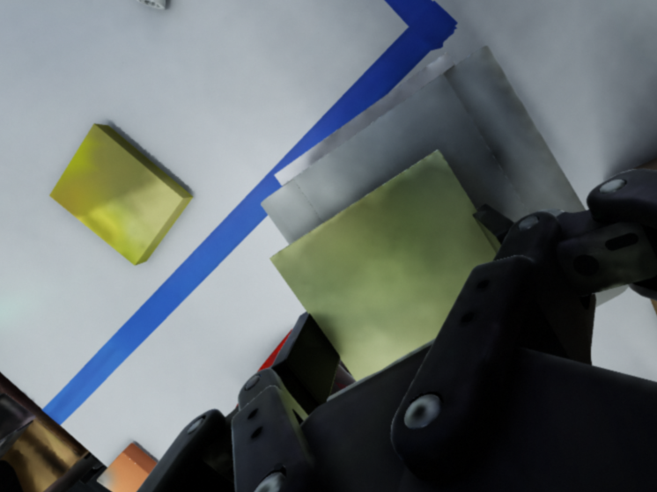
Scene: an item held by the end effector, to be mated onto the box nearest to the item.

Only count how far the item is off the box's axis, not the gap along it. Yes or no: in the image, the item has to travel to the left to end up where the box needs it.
No
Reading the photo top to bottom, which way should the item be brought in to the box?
Toward the top
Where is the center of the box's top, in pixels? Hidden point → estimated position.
[436, 241]
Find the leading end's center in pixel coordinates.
[406, 280]
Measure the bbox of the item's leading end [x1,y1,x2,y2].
[278, 148, 538, 395]
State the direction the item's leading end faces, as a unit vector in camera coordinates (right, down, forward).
[0.09, -0.19, 0.98]
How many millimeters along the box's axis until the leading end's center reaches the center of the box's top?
Unclear when looking along the axis: about 0 to 16 mm. A side view would help.
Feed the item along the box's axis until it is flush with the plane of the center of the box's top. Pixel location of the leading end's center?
[406, 277]
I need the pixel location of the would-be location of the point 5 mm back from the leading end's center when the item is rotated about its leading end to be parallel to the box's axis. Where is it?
[405, 284]
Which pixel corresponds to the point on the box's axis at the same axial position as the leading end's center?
[437, 243]
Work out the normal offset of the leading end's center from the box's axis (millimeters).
20 mm
